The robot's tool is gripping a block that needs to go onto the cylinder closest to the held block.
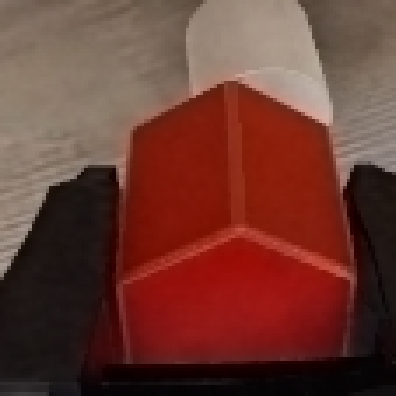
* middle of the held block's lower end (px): [230, 169]
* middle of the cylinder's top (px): [265, 123]
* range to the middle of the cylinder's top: 17.7 cm
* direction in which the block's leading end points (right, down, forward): [-0.04, -0.58, 0.81]
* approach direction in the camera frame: [-0.12, -0.67, 0.73]
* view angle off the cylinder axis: 45 degrees
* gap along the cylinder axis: 10.5 mm
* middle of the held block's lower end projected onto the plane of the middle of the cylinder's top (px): [224, 132]
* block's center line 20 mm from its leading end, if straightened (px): [242, 249]

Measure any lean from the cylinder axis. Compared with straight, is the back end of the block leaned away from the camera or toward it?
Toward the camera

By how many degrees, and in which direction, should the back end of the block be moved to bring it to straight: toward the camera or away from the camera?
7°, away from the camera

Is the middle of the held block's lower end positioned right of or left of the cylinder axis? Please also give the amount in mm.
left, 8.5 mm

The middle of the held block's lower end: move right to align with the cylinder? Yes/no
yes

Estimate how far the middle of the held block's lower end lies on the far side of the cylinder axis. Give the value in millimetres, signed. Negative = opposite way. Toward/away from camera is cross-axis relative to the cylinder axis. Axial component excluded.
0.7

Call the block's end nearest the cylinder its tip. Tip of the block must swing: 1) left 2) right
1

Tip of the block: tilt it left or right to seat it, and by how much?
Left by 3°
